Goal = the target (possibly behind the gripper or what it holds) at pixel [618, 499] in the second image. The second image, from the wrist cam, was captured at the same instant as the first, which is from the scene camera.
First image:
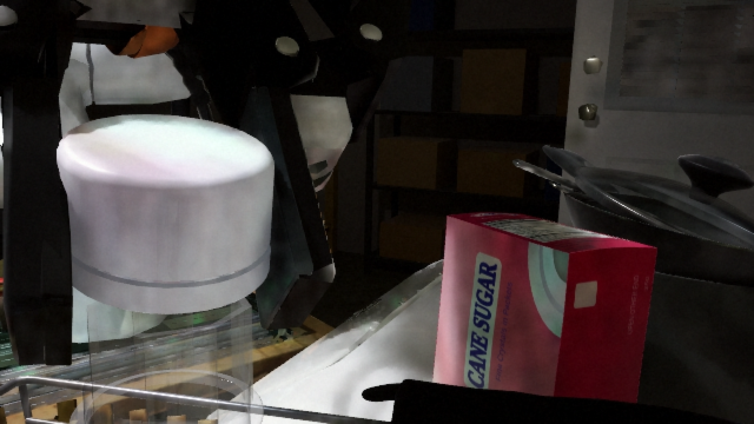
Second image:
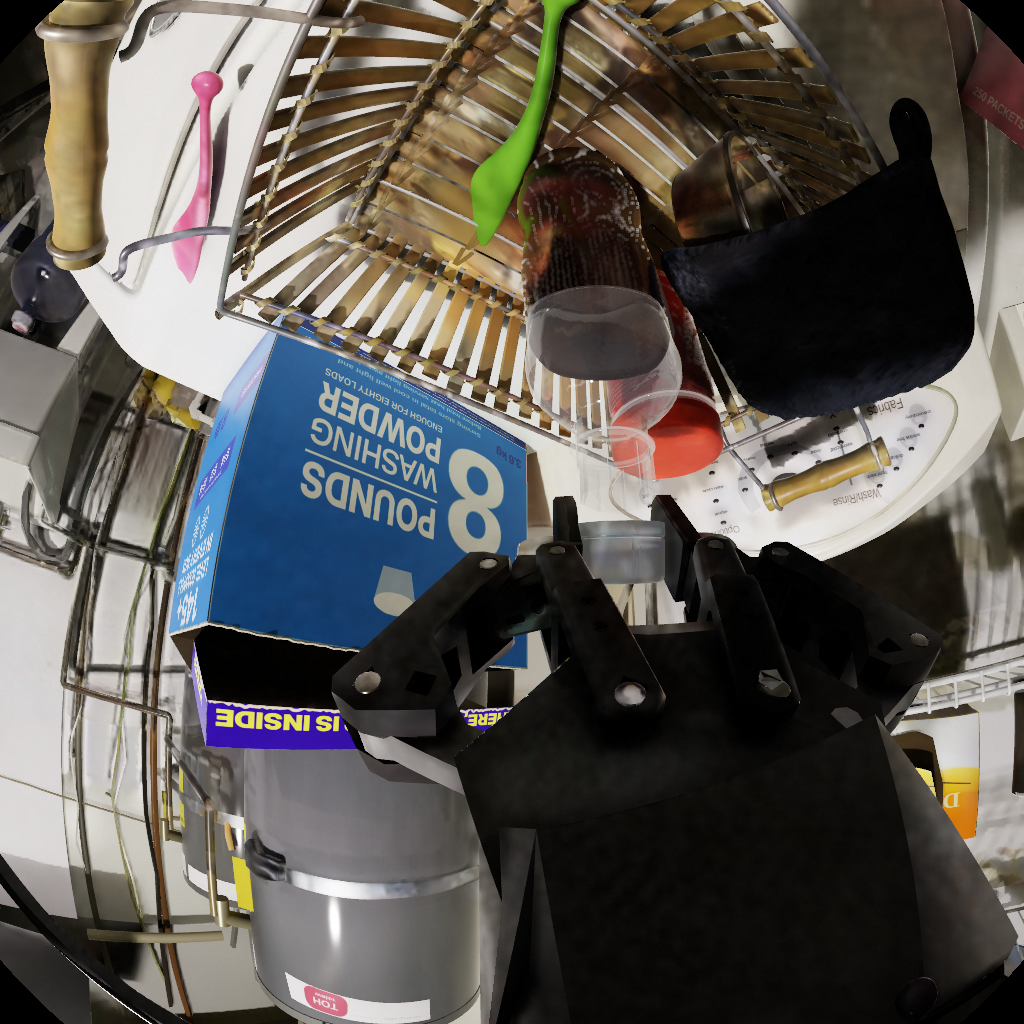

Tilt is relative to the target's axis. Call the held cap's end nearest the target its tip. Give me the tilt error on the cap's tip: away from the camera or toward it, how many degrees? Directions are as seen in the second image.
Toward the camera, 16°
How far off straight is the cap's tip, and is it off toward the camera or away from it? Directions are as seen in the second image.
16°, toward the camera
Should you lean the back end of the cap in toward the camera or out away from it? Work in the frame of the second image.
toward
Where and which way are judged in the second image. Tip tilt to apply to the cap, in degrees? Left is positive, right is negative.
+2°
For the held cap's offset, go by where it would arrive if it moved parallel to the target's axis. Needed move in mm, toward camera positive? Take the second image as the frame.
1.5 mm
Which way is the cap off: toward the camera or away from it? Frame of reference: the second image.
Away from the camera, 1.5 mm.
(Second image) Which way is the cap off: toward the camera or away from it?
Away from the camera, 1.5 mm.
